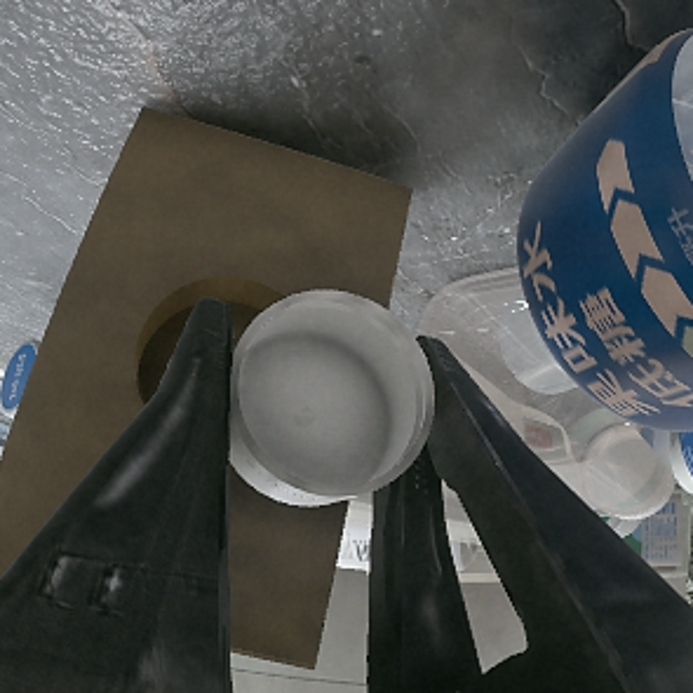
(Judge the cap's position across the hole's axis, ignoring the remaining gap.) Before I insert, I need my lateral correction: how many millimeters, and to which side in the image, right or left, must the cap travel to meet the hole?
16.1 mm, left

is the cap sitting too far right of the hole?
yes

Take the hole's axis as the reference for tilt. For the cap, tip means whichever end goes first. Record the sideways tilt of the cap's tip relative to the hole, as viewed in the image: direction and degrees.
Left, 3°

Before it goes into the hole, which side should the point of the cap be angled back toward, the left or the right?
It should be angled back toward the right.

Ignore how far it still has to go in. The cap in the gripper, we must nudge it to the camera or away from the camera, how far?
Away from the camera, 8.3 mm.
